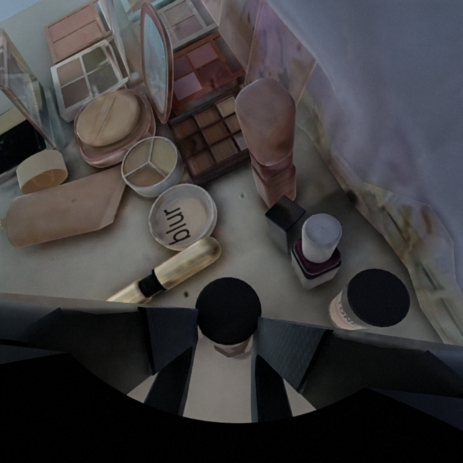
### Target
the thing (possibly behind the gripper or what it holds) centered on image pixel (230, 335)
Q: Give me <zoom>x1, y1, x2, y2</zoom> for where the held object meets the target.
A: <zoom>180, 270, 290, 380</zoom>
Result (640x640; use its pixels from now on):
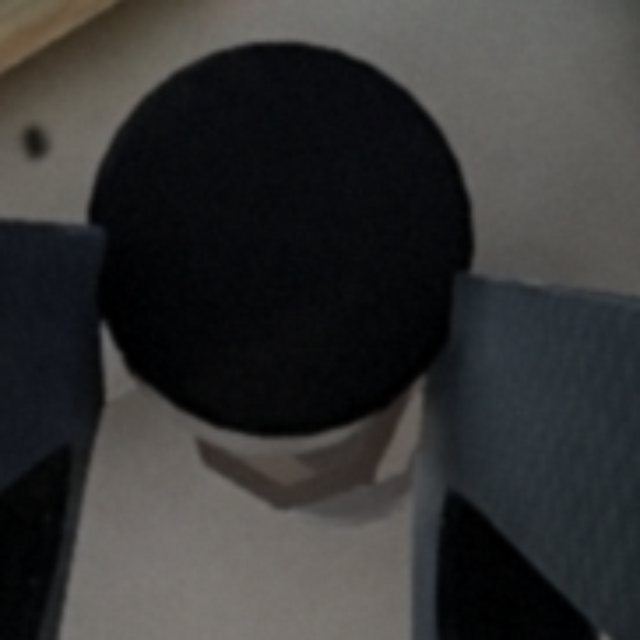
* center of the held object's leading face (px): (272, 276)
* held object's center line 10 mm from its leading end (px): (277, 247)
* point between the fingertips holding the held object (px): (264, 371)
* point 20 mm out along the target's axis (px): (211, 379)
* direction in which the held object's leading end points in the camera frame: [-0.04, 0.43, 0.90]
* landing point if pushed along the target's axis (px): (306, 285)
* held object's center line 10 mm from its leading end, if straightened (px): (230, 264)
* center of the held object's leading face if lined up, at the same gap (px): (256, 380)

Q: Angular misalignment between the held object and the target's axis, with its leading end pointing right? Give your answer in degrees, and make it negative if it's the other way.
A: -14.6

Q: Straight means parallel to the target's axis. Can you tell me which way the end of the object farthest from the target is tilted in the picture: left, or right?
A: Right

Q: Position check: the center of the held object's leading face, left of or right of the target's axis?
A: right

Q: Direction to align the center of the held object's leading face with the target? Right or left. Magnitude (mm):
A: 1 mm left

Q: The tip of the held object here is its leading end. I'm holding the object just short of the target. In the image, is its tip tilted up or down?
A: Down

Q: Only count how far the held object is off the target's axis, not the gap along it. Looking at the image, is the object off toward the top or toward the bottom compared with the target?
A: It's off toward the top of the image.

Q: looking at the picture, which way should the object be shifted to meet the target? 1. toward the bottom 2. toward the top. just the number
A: 1
